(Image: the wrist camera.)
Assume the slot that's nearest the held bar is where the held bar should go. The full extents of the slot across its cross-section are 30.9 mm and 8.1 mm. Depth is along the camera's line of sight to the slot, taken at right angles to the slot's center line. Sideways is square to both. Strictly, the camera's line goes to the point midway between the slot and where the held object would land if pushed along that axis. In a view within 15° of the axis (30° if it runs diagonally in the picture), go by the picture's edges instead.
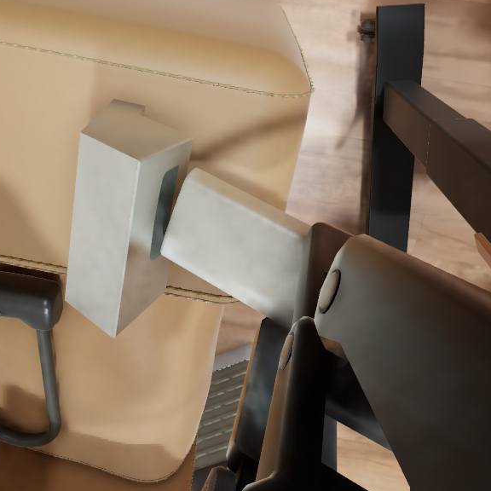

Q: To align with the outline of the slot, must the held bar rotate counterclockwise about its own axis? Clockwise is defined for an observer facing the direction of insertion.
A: no
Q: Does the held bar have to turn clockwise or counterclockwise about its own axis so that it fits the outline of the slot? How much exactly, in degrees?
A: clockwise, 2 deg
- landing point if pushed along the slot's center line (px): [166, 208]
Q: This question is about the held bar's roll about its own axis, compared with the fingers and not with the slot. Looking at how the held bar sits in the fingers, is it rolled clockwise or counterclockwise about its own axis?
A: counterclockwise
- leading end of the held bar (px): [174, 212]
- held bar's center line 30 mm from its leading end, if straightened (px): [267, 262]
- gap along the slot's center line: 3.0 mm
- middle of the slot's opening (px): [163, 215]
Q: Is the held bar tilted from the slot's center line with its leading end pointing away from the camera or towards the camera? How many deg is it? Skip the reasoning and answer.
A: towards, 15 deg
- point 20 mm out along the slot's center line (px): [220, 247]
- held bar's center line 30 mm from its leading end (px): [268, 264]
